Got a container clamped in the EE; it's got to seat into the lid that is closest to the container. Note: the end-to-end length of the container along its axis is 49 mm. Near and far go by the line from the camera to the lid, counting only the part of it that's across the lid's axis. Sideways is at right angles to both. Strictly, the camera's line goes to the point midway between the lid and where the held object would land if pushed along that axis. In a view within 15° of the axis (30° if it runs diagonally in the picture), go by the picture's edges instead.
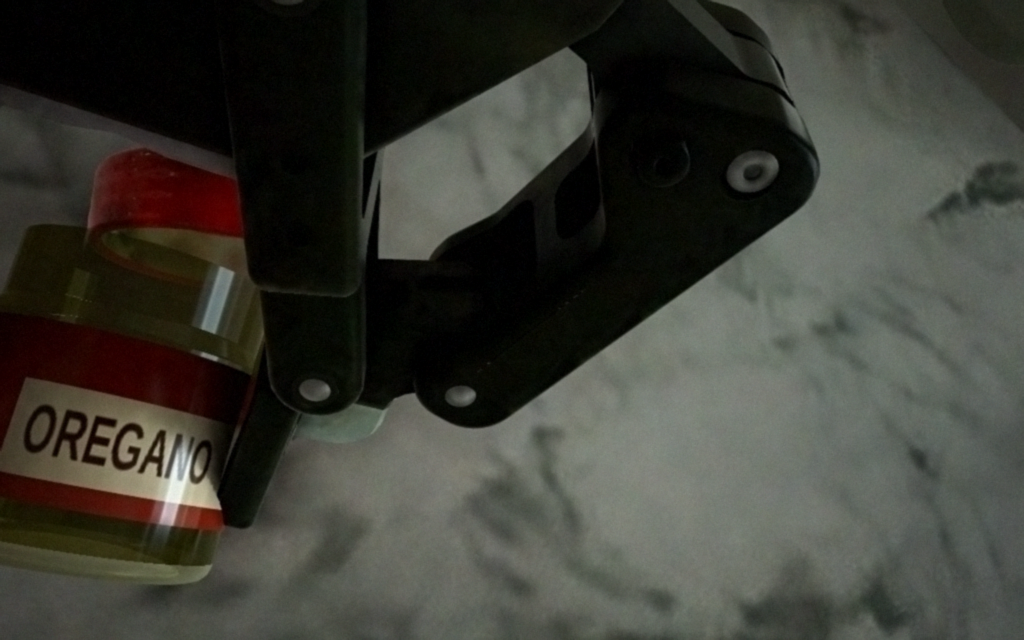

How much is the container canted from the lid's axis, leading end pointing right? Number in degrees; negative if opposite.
7
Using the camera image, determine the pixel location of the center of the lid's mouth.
(220, 264)
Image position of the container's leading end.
(153, 270)
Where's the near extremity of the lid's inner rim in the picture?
(229, 234)
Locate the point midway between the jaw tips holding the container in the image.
(99, 453)
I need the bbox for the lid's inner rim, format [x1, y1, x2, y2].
[95, 227, 336, 293]
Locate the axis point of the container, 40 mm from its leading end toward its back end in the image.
(80, 505)
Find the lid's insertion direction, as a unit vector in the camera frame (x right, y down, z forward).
[0.07, -0.97, 0.22]
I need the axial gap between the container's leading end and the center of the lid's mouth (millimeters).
3 mm
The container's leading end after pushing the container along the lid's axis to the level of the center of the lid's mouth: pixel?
(156, 252)
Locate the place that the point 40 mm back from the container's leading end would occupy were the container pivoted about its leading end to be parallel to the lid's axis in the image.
(111, 509)
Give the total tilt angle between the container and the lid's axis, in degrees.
7°
